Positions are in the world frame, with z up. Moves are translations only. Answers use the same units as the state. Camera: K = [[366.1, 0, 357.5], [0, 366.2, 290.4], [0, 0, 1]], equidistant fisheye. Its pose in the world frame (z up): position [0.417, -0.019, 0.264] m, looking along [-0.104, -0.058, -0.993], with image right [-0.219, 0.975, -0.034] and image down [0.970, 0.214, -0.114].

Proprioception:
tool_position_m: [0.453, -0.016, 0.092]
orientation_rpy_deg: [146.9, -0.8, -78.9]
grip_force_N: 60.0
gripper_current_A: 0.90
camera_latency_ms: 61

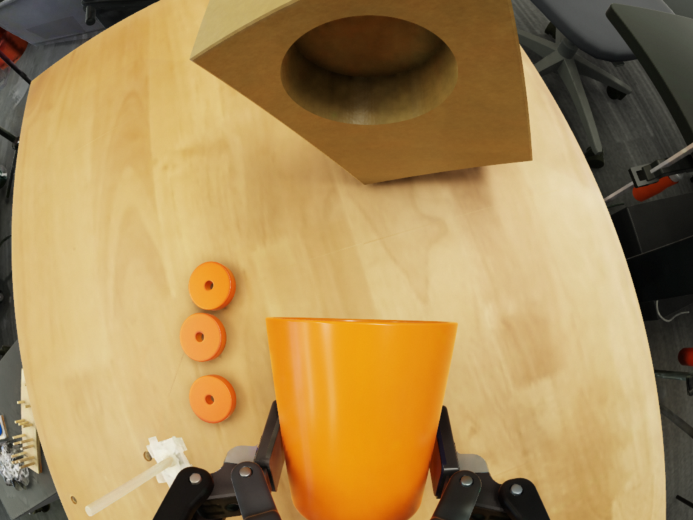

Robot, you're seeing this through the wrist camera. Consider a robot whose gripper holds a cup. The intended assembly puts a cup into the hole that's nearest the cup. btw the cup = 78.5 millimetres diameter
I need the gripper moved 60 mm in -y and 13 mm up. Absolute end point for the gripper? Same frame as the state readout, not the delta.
[0.453, -0.076, 0.105]
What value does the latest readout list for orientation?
[146.9, -0.8, -78.9]
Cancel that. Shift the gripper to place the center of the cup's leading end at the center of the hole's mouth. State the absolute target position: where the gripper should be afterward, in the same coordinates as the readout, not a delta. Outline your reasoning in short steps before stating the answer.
Now at [0.453, -0.016, 0.092]
Move by [-0.105, -0.019, 0.016]
x: 0.453 - 0.105 = 0.348
y: -0.016 - 0.019 = -0.035
z: 0.092 + 0.016 = 0.108
Final answer: [0.348, -0.035, 0.108]
